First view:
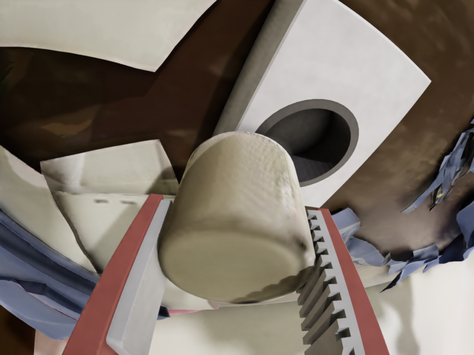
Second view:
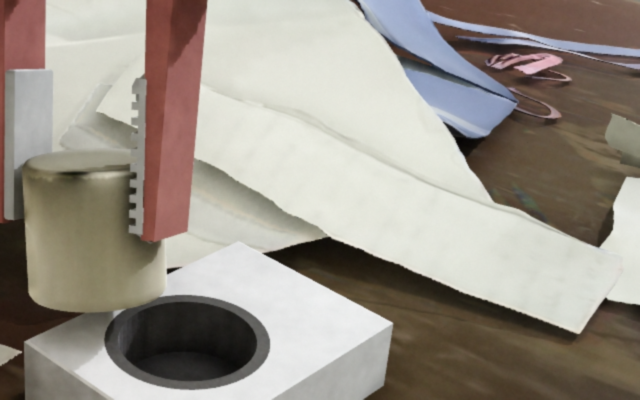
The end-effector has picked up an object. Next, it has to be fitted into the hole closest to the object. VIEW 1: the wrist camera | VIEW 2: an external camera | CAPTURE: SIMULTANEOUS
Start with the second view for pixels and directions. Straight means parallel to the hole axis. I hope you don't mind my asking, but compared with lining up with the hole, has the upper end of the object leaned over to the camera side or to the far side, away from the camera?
Far side
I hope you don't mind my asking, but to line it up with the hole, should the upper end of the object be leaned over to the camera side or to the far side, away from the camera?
Camera side
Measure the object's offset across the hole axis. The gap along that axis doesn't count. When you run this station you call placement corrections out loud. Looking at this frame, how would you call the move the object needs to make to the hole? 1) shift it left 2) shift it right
2
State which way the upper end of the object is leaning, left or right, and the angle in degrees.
Left, 4 degrees
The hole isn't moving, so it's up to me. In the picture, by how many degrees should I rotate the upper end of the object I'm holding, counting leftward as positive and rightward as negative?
-4°
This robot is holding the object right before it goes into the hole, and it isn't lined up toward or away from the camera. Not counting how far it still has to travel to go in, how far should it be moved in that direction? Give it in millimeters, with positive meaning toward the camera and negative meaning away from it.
+8.7 mm
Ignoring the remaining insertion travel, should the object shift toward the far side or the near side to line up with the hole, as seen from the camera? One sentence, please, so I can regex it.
It should shift toward the near side.
